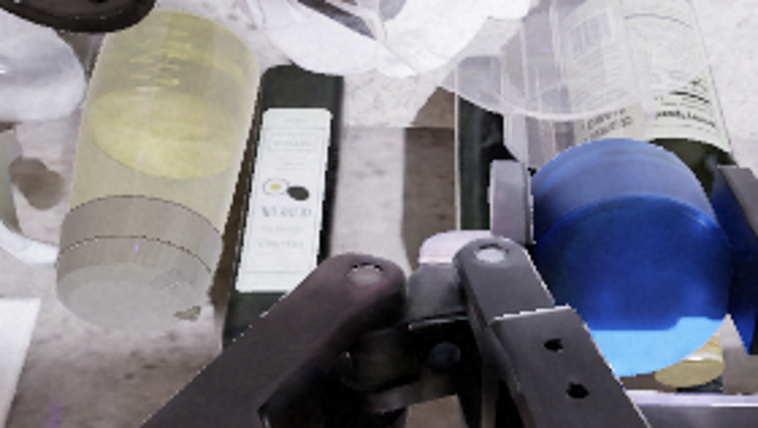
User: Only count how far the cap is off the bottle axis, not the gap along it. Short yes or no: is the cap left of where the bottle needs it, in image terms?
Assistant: No
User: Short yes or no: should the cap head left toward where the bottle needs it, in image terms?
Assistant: Yes
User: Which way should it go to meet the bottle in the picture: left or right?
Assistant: Left
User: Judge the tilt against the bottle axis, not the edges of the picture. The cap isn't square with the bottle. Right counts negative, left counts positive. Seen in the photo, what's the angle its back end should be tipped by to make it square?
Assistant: 3.0°
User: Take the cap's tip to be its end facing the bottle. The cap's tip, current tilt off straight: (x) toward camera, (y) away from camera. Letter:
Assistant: y
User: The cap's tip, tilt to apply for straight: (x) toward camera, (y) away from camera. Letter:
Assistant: x
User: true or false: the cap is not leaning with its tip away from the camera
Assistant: false
